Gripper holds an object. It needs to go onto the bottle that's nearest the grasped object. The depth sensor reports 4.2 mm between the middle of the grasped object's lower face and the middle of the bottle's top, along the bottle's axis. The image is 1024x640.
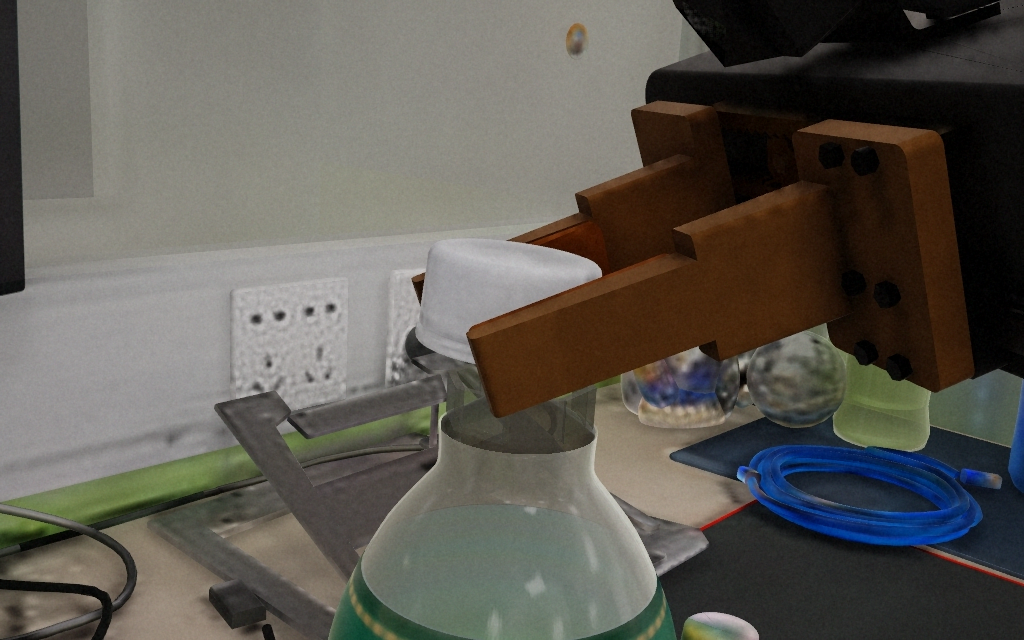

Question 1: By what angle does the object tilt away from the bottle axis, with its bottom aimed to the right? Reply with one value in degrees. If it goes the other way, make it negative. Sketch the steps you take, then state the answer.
Bottom at [503, 346]
10 mm back along its center line: [511, 288]
If it were straight, that would be at [507, 288]
The difference has a component of 4.5 px to the right
At about 5.95 px/mm, that's 4.5 / 5.95 = 0.8 mm
Its top leans asin(0.8 / 10) = 5° that way, so its bottom points to the left
Final answer: -5
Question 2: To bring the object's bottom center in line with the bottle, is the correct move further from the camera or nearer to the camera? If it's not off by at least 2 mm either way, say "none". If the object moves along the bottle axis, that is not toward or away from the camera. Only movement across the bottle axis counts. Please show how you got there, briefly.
Bottom at [503, 346], bottle at [521, 379]
Gap along the axis ≈ 4.2 mm
Pushed straight on, it lands at [502, 369]
Its miss has a component of 8.2 px further from the camera
Scale that way ≈ 1.68 px/mm
Offset = 8.2 / 1.68 = 4.9 mm
Final answer: nearer
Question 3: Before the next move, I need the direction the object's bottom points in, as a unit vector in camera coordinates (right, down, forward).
[-0.13, 0.97, 0.22]
